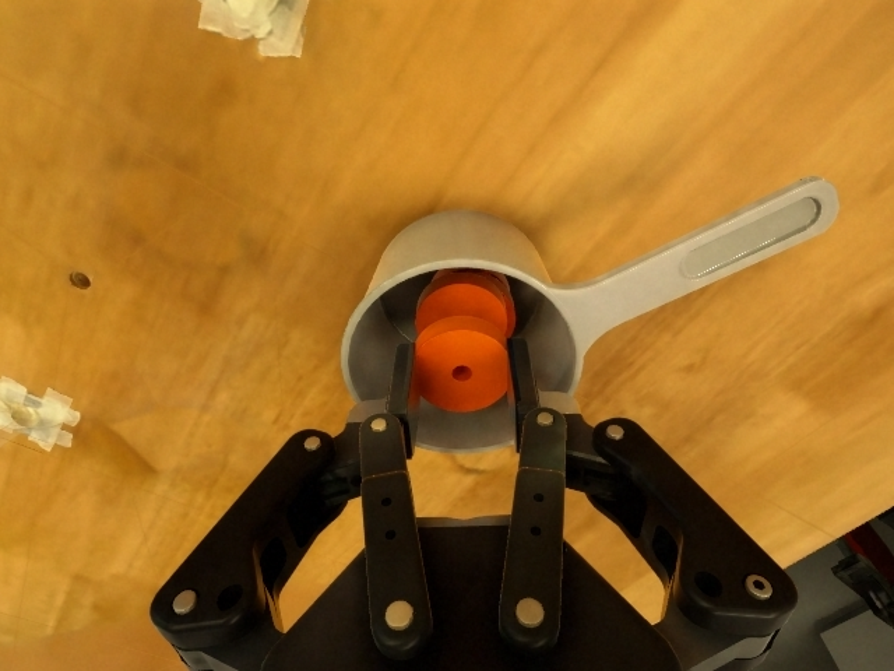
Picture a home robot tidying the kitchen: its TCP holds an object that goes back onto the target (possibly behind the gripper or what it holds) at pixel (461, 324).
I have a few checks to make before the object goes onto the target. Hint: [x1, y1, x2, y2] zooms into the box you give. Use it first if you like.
[370, 230, 540, 400]
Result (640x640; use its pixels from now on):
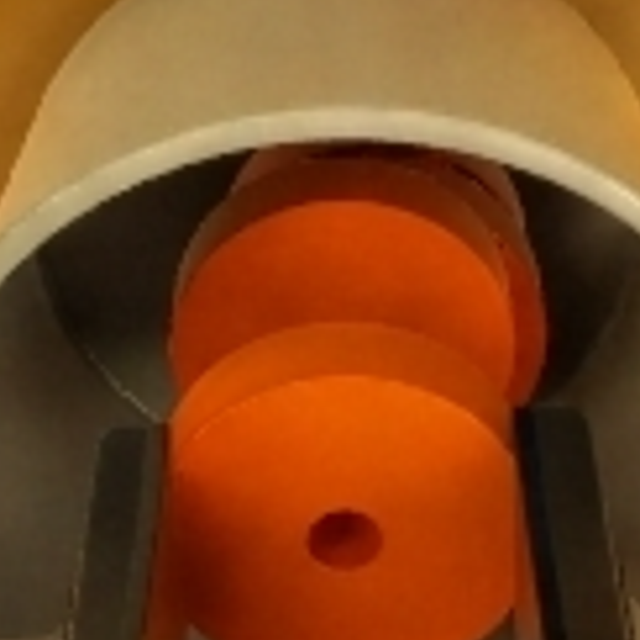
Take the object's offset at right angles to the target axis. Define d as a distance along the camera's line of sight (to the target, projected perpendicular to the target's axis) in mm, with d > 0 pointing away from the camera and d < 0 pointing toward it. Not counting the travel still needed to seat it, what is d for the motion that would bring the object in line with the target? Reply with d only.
-2
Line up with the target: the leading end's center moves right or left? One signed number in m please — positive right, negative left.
0.000
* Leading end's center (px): (343, 478)
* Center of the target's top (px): (342, 355)
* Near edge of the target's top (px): (339, 200)
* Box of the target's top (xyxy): [169, 204, 514, 493]
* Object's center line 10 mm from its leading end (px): (344, 541)
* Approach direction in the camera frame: [0.01, -0.56, 0.83]
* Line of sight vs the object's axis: 36.0°
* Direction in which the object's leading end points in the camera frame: [0.01, -0.56, 0.83]
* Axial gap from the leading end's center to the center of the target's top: 0.019 m
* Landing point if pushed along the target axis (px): (341, 370)
